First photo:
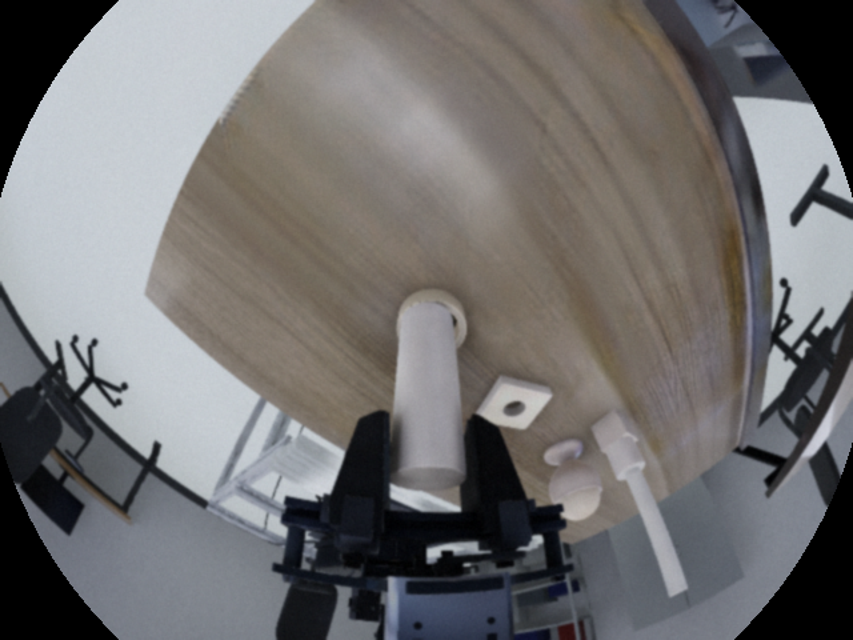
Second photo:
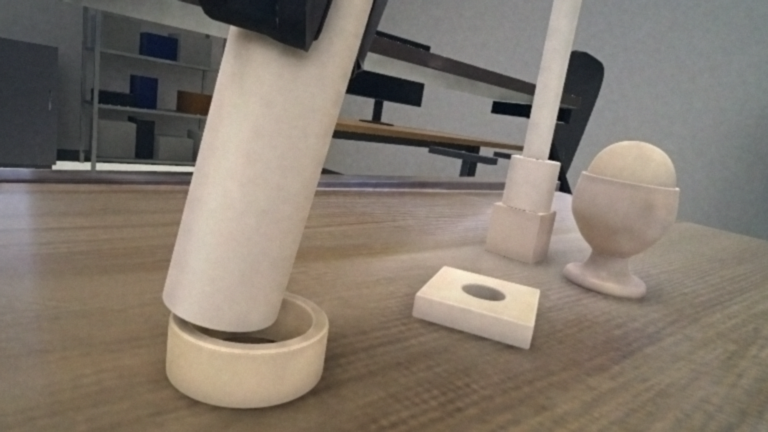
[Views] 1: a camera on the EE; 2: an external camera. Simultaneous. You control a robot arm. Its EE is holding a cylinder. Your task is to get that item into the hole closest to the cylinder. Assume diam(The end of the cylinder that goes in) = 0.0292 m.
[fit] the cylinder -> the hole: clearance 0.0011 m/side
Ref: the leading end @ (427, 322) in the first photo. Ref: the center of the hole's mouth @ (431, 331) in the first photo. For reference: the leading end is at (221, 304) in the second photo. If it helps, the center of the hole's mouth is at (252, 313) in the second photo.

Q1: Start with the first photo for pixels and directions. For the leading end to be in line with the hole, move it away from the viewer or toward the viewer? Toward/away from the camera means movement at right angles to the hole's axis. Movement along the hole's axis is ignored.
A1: away

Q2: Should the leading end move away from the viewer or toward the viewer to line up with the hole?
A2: away

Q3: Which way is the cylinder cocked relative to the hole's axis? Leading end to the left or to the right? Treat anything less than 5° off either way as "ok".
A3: ok

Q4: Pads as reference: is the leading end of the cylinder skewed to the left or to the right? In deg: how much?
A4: 0°

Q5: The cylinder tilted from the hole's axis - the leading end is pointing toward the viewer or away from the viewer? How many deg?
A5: 9° toward

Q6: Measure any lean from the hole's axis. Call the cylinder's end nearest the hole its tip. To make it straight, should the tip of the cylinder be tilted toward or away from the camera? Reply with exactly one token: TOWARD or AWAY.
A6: AWAY

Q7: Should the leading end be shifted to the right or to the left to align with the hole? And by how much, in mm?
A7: 3 mm right

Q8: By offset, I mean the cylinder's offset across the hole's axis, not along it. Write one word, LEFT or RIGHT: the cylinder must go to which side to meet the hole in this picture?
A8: RIGHT
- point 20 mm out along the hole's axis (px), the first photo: (431, 352)
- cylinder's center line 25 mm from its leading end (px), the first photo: (427, 355)
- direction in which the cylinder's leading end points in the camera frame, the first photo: [-0.01, -0.65, 0.76]
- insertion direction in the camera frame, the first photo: [0.01, -0.52, 0.86]
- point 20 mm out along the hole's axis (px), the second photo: (260, 241)
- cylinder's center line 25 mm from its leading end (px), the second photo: (246, 214)
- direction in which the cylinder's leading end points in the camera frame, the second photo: [-0.31, 0.93, 0.18]
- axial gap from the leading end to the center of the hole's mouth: 2 mm
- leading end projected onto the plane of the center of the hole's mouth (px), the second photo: (221, 312)
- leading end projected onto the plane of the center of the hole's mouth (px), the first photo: (427, 320)

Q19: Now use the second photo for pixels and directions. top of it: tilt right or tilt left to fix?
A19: left

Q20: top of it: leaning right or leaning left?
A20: right

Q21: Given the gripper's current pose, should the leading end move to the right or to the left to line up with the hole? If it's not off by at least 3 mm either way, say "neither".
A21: right

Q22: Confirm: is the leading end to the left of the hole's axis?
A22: yes
